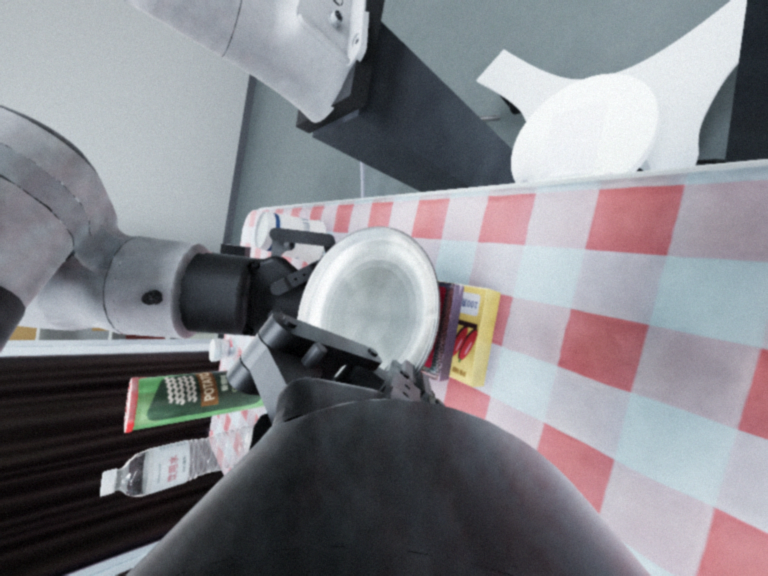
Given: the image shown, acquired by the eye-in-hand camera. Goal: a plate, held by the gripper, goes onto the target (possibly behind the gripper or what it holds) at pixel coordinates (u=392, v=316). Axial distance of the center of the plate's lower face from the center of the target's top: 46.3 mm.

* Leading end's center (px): [367, 316]
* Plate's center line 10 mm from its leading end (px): [359, 314]
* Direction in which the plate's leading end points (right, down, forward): [0.61, 0.26, 0.75]
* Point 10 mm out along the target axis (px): [384, 315]
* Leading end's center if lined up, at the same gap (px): [353, 314]
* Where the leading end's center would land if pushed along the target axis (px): [407, 318]
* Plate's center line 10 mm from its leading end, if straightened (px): [357, 316]
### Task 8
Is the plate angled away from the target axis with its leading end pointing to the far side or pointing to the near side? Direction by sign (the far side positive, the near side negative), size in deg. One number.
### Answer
9
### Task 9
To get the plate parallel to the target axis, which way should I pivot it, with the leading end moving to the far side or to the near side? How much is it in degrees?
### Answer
9° to the near side
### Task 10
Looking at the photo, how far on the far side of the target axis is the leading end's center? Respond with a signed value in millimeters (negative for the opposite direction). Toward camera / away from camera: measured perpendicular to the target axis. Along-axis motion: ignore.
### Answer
-19
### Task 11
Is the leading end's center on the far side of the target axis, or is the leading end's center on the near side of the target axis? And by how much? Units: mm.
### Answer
19 mm to the near side
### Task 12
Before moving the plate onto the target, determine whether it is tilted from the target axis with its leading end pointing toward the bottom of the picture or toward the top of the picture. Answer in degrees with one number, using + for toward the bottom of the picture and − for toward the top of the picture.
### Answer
9
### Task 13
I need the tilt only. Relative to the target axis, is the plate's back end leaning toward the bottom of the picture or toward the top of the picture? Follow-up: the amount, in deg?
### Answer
9° up
